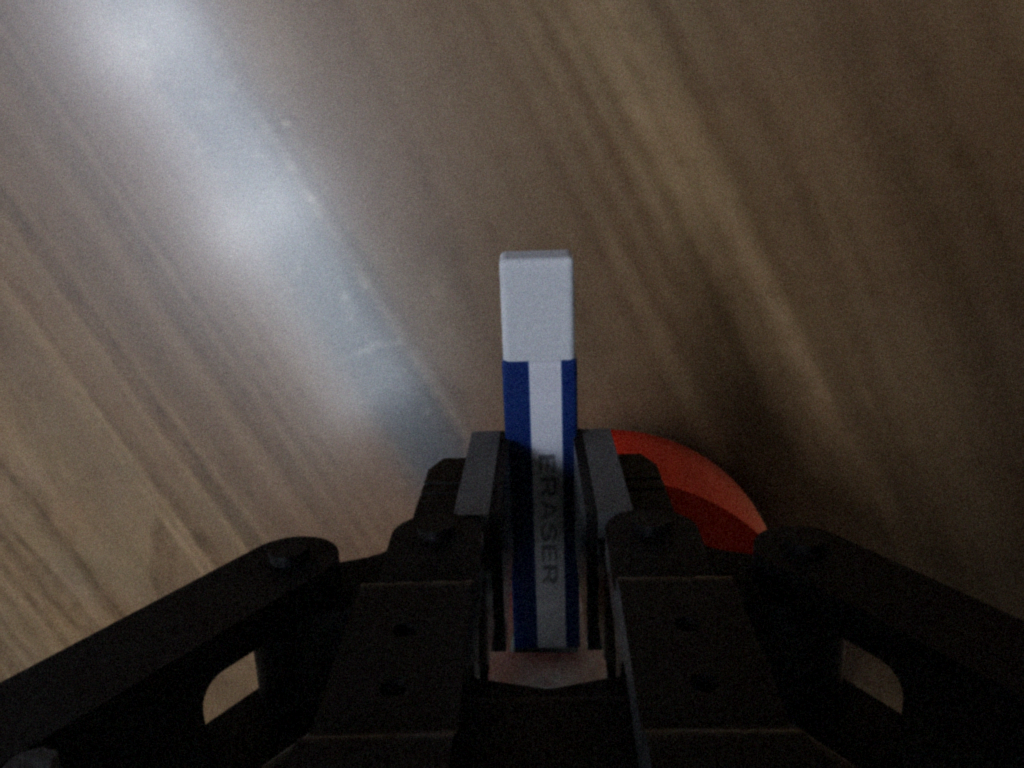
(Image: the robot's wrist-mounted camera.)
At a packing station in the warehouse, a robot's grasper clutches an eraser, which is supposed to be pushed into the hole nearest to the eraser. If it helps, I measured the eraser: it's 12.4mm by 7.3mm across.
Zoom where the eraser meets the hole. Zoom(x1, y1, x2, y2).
zoom(350, 380, 700, 730)
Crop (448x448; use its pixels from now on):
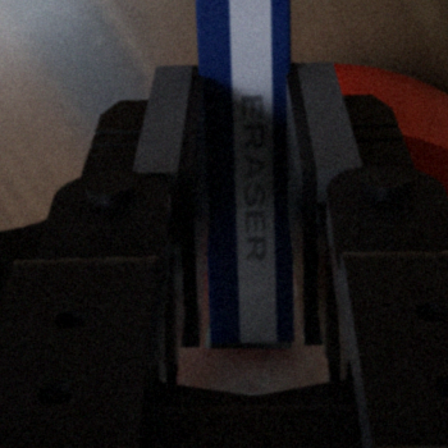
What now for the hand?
Tilt the eraser's back end 9° farther from the camera, pivoting on its leading end. Turn it 4° clockwise, as seen from its back end. Move the eraser 4.1 mm farther from the camera. Then guide it straight in.
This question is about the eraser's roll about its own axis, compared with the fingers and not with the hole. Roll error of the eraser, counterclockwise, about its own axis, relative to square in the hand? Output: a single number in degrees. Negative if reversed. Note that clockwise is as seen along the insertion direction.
0
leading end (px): (251, 328)
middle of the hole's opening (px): (249, 335)
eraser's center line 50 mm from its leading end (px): (243, 21)
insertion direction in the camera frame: [0.04, 0.97, 0.22]
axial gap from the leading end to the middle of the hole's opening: 3.3 mm
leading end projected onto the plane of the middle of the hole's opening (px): (252, 348)
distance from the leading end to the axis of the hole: 4.1 mm
